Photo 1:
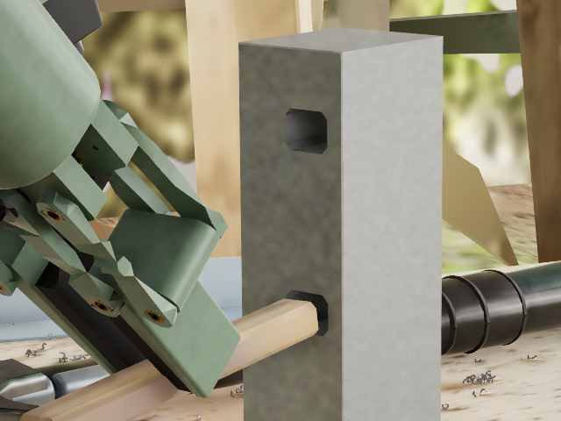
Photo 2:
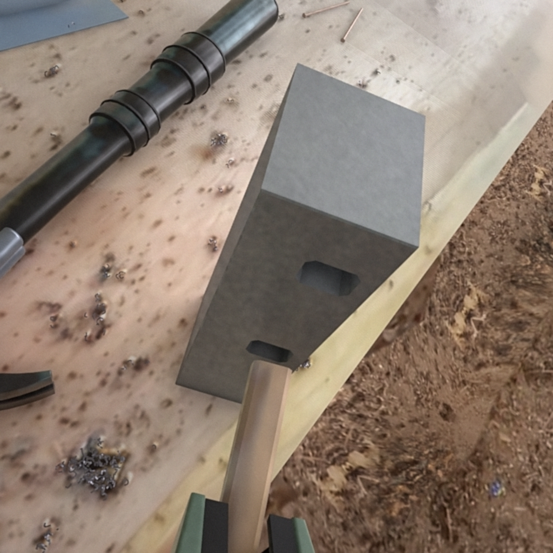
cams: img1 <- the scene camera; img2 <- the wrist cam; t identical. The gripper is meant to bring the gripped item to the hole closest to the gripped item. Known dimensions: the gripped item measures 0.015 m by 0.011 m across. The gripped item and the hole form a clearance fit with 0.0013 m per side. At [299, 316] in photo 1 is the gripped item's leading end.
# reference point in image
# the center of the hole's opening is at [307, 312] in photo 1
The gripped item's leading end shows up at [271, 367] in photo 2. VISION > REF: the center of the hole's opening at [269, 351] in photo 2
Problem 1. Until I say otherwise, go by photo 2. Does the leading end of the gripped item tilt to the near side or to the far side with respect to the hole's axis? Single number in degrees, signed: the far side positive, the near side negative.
-5
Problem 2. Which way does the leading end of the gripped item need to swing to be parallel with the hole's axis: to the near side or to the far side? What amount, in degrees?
5° to the far side
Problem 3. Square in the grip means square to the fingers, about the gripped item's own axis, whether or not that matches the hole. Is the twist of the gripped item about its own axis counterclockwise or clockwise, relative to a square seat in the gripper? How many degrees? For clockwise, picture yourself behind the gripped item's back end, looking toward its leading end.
3° counterclockwise
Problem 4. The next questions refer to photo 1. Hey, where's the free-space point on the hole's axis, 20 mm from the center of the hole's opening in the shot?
[266, 325]
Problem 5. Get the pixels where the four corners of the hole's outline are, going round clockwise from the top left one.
[286, 288], [328, 296], [328, 337], [286, 328]
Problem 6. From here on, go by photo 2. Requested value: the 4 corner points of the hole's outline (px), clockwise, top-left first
[252, 338], [295, 352], [284, 364], [243, 351]
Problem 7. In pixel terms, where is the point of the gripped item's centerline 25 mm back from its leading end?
[257, 433]
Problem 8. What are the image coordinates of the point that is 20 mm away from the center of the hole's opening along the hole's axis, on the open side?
[258, 400]
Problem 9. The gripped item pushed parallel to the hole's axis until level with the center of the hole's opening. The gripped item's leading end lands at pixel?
[274, 352]
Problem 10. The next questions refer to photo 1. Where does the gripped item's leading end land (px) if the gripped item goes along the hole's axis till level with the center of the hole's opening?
[311, 312]
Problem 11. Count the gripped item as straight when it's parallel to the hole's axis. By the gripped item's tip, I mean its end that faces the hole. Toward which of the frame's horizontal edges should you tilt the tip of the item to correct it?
Toward the bottom edge
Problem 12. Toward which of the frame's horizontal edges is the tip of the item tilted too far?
Toward the top edge
